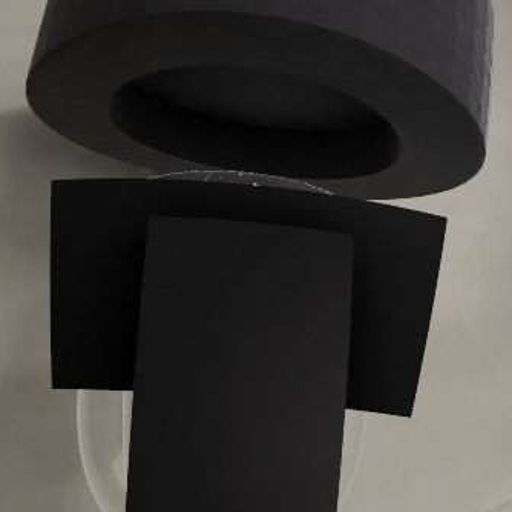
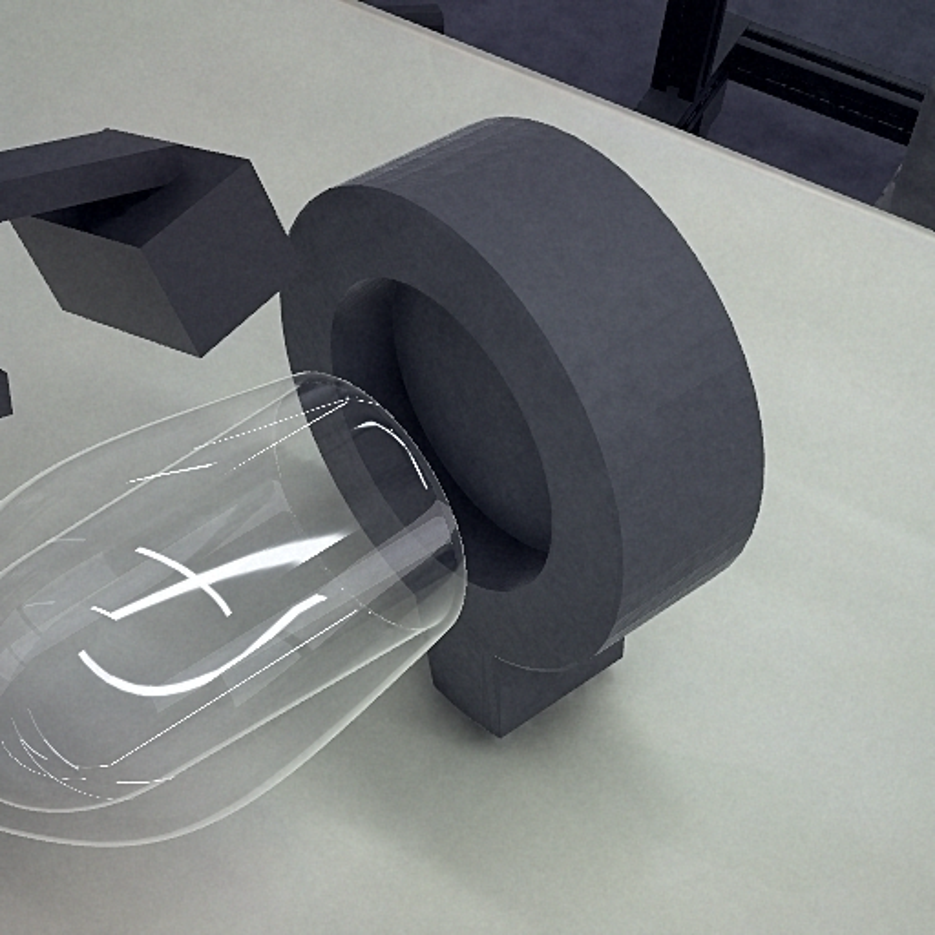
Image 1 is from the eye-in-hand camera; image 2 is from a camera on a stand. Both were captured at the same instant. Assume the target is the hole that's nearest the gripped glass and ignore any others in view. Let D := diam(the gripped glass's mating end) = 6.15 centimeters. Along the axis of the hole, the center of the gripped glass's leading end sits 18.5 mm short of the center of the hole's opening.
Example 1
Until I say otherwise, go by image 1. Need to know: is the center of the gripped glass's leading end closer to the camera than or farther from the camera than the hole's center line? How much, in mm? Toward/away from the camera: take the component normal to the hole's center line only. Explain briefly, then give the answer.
Image 1: leading end at (237, 207), hole at (253, 131)
Image 2: leading end at (365, 505), hole at (435, 438)
Let g be the gap along the axis, d the offset away from image 1's camera, and s the offset to the right in image 1
s ≈ -0.7 mm
In image 1 it looks 19.4 mm out along the axis: 0.93 g + 0.38 d = 19.4
In image 2 it looks 4.8 mm across the axis (down is positive): 0.86 d + 0.52 s = 4.8
Solving: g = 18.4 mm, d = 6.0 mm
Answer: 6.0 mm farther

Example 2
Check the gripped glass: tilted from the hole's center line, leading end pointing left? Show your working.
Leading end at (237, 207)
10 mm back along its center line: (234, 246)
If it were straight, that would be at (231, 246)
The difference has a component of 3.4 px right
At about 4.27 px/mm, that's 3.4 / 4.27 = 0.8 mm
Its rear end leans asin(0.8 / 10) = 5° that way, so its leading end points left
Answer: yes

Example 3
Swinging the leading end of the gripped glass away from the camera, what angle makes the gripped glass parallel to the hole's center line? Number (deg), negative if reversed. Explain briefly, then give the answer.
If it were straight, the gripped glass would be seen about 75° from end-on
It's seen about 74° from end-on
Its rear end leans 75 - 74 = 1° closer to the camera, so its leading end points farther from the camera
Answer: -1
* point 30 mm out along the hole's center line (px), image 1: (234, 247)
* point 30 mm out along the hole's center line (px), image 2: (311, 507)
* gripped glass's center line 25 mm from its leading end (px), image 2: (263, 566)
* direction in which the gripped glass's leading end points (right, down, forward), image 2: [0.72, -0.44, 0.54]
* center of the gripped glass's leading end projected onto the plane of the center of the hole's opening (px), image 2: (439, 463)
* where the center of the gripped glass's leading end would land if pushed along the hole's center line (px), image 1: (249, 139)

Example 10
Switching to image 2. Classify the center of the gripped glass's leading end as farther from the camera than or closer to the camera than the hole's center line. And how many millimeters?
3.8 mm farther

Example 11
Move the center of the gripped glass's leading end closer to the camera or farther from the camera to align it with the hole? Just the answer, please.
closer
